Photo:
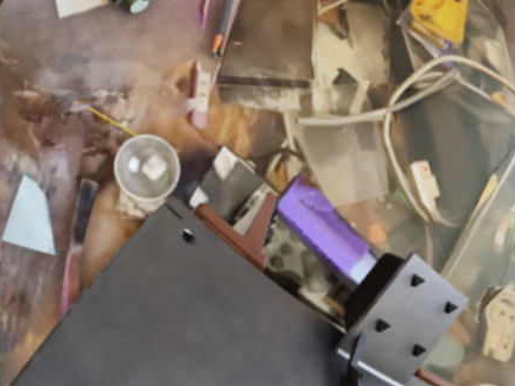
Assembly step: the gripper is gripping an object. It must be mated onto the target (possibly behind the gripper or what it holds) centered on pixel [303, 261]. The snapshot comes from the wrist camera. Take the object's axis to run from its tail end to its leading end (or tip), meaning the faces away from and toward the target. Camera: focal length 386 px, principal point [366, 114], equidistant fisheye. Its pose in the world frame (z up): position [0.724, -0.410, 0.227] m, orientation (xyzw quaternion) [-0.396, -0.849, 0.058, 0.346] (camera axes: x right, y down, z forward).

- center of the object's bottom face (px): [325, 238]
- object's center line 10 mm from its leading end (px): [336, 236]
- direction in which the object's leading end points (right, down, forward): [-0.62, 0.37, 0.69]
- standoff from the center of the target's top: 24.2 mm
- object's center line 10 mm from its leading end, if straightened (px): [334, 236]
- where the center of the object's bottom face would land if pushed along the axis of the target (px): [306, 243]

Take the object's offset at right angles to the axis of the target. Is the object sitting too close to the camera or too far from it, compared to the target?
Too far

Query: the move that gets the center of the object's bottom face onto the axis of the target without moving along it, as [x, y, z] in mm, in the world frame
[10.0, 4.7, 0.0]

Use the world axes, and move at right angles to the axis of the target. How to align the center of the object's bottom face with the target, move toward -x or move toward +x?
+x

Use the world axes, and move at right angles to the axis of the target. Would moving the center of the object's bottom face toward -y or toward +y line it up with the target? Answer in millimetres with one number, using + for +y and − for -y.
4.7

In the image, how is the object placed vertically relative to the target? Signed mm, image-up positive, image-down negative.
+10.4 mm

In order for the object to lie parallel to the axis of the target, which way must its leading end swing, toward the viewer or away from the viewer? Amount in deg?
away, 6 degrees
